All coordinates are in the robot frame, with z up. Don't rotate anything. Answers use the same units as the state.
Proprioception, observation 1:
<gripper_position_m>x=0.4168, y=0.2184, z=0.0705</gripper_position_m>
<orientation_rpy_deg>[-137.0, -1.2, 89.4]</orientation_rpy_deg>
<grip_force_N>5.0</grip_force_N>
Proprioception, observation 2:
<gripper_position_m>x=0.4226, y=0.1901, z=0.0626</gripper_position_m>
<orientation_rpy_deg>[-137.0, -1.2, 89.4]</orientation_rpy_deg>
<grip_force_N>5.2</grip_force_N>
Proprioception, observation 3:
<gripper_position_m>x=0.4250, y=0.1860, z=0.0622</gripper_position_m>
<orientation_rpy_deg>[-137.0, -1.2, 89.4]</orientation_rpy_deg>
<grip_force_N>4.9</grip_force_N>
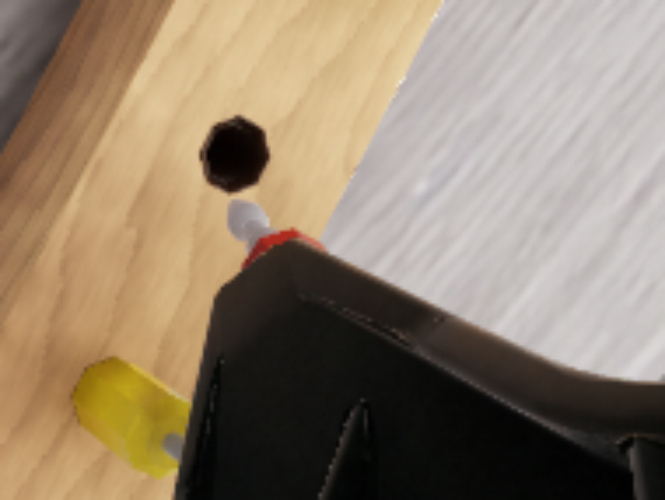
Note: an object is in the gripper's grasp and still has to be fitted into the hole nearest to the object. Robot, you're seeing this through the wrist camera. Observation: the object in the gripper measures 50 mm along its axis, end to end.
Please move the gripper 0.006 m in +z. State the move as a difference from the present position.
x=0.0000, y=0.0000, z=0.0060
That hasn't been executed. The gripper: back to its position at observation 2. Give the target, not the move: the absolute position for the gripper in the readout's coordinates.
x=0.4226, y=0.1901, z=0.0626
